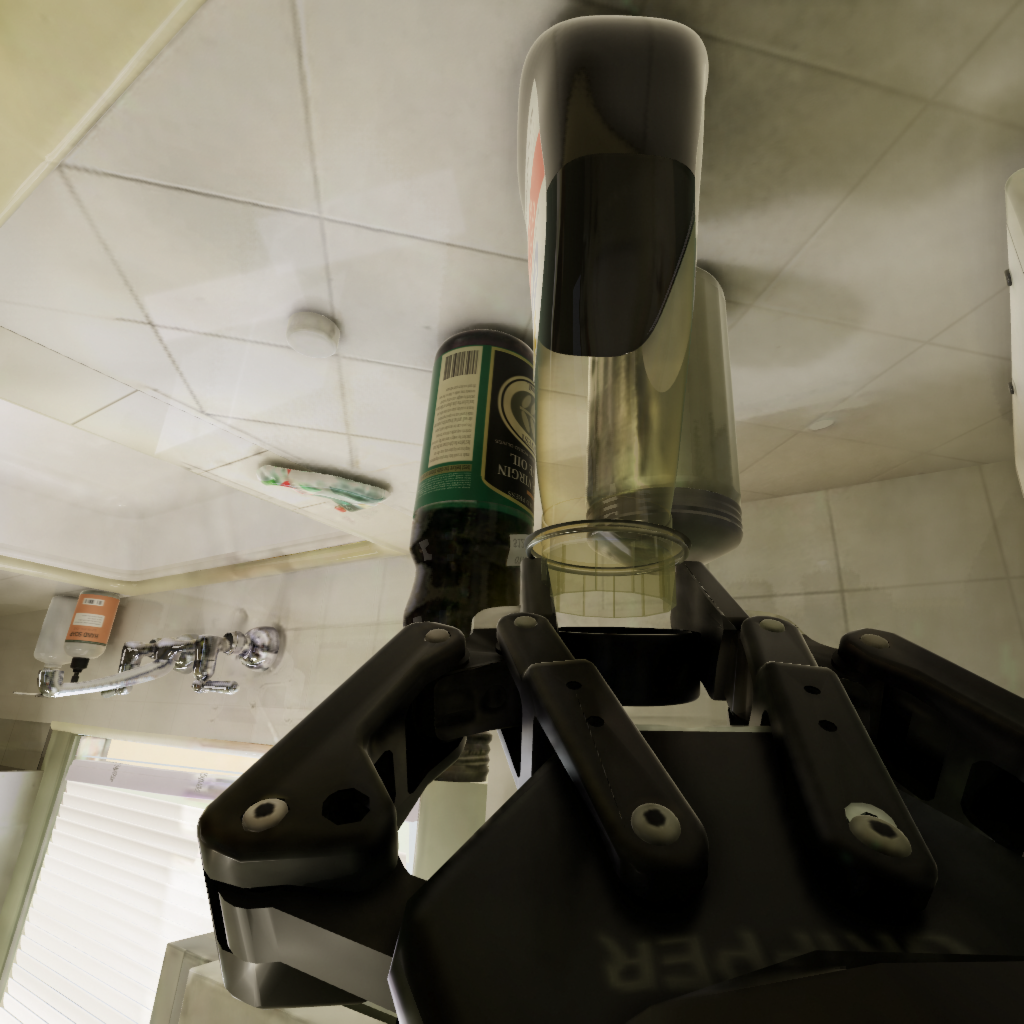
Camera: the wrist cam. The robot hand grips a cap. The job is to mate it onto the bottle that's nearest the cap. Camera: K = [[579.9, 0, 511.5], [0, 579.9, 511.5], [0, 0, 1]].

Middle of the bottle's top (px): (605, 605)
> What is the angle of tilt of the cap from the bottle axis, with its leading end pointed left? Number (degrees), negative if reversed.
0
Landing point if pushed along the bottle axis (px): (618, 609)
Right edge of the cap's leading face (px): (700, 631)
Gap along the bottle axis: 5 mm
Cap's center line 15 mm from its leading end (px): (619, 689)
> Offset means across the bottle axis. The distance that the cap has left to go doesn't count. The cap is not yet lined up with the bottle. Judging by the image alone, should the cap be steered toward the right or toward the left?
Toward the left
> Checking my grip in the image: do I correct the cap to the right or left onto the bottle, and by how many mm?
Left, 3 mm
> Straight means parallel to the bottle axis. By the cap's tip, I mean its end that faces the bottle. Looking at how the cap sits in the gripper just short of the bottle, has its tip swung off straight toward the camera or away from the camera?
Its tip has swung 12° toward the camera.
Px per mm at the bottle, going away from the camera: 0.8
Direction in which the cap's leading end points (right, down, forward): [0.02, -0.99, 0.15]
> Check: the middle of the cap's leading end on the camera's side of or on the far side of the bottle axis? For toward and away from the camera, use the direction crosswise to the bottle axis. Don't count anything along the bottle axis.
Far side
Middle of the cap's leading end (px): (619, 629)
